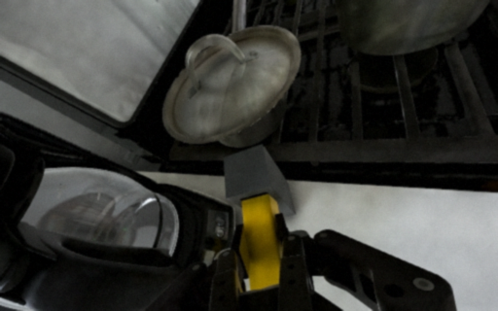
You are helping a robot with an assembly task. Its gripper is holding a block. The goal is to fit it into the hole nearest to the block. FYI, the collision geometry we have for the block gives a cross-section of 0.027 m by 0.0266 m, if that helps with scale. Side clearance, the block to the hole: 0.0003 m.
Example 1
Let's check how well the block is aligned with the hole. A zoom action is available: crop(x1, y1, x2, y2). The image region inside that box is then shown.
crop(200, 160, 350, 310)
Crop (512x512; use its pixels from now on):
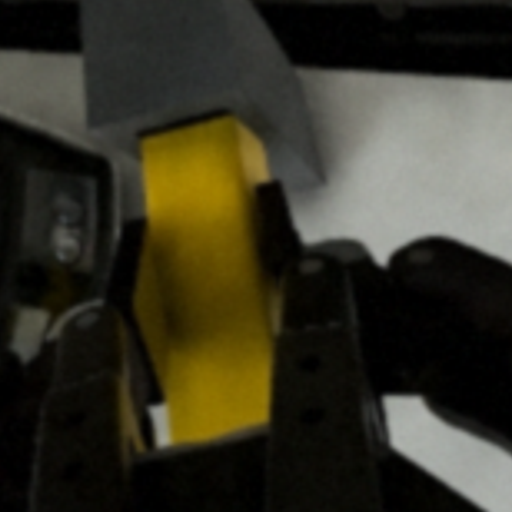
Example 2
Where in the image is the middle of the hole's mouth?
(197, 135)
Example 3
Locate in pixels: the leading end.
(203, 140)
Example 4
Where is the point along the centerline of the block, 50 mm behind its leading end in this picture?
(234, 344)
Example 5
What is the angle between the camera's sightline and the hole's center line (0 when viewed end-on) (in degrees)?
70°
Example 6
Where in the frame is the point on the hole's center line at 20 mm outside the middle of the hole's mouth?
(207, 207)
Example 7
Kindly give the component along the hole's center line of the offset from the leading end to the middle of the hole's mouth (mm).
2.4 mm
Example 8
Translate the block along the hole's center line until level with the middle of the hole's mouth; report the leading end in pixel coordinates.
(202, 132)
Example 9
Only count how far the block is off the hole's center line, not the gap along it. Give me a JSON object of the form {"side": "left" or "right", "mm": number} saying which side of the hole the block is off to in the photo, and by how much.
{"side": "right", "mm": 1.5}
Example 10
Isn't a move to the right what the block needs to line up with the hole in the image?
No
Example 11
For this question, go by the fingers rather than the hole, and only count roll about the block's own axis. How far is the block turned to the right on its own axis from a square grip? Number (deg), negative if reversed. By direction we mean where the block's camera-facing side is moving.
-11
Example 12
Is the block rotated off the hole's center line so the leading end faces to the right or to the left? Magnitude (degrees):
0°
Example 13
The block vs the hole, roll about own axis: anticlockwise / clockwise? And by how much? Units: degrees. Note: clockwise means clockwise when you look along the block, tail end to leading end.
0°
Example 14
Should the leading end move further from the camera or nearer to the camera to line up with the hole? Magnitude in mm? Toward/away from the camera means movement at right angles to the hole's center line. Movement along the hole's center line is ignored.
Unclear from this view: probably between 7.0 mm nearer and 4.0 mm further. A closer look or another angle would help.
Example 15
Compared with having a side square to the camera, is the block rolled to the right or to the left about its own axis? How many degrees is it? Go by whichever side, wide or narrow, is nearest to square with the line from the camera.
Left, 18°
